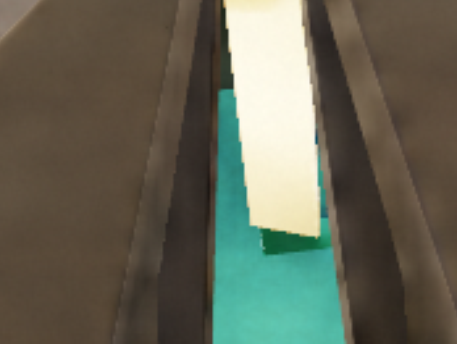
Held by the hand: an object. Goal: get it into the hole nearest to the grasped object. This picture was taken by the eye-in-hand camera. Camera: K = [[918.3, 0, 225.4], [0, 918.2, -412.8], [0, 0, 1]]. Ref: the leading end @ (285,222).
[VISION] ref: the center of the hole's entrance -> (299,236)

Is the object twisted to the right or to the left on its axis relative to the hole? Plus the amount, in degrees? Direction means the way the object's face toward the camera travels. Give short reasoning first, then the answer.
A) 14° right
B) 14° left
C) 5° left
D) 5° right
Across its leading end, its midline runs from (252,218) to (319,227)
Matched to the hole, that would run from (252,226) to (319,219)
So it's rolled about 14° to the left
Answer: B
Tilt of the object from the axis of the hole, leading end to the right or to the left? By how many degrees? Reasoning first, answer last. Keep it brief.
Leading end at (285,222)
30 mm back along its center line: (275,90)
If it were straight, that would be at (272,90)
The difference has a component of 3.1 px to the right
At about 6.95 px/mm, that's 3.1 / 6.95 = 0.4 mm
Its rear end leans asin(0.4 / 30) = 1° that way, so its leading end points to the left
Answer: Left, 1°
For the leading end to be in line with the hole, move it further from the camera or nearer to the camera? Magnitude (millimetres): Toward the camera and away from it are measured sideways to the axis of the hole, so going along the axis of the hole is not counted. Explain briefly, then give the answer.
Leading end at (285,222), hole at (299,236)
Gap along the axis ≈ 6.1 mm
Pushed straight in, it lands at (288,247)
Its miss has a component of 10.0 px nearer to the camera
Scale that way ≈ 6.58 px/mm
Offset = 10.0 / 6.58 = 1.5 mm
Answer: Further, 1.5 mm
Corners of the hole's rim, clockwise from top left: (260,225), (335,216), (340,246), (263,256)
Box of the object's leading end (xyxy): [251, 208, 320, 237]
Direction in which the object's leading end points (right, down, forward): [0.08, 0.91, 0.40]
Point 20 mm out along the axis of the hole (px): (292,153)
